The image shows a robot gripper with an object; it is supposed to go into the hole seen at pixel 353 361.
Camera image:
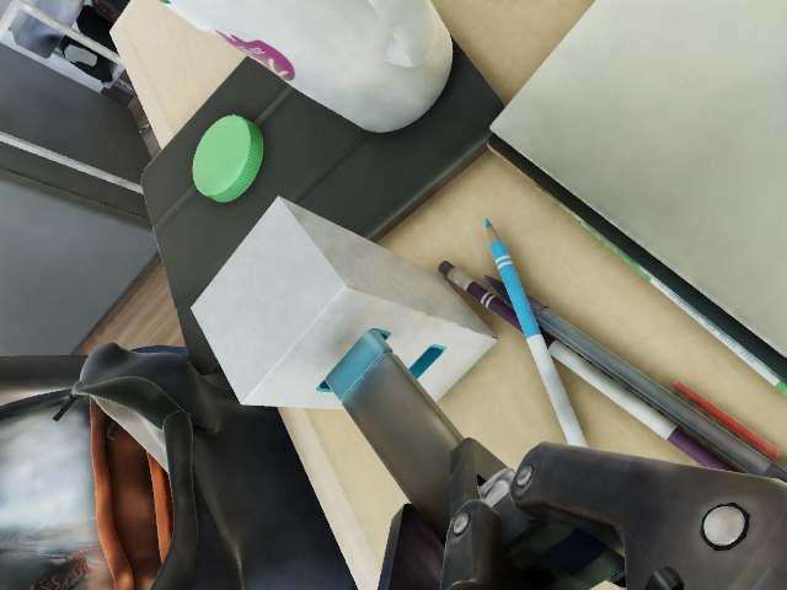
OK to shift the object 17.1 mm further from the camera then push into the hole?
Yes. It's already straight, so go ahead.
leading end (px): (350, 354)
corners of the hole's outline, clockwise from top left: (369, 330), (389, 335), (339, 390), (317, 388)
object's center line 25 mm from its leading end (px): (392, 411)
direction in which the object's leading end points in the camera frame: [-0.57, -0.65, 0.50]
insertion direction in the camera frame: [-0.54, -0.66, 0.52]
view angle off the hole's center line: 62°
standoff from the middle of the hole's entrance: 6.1 mm
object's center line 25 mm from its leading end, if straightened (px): (390, 412)
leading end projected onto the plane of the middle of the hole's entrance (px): (341, 341)
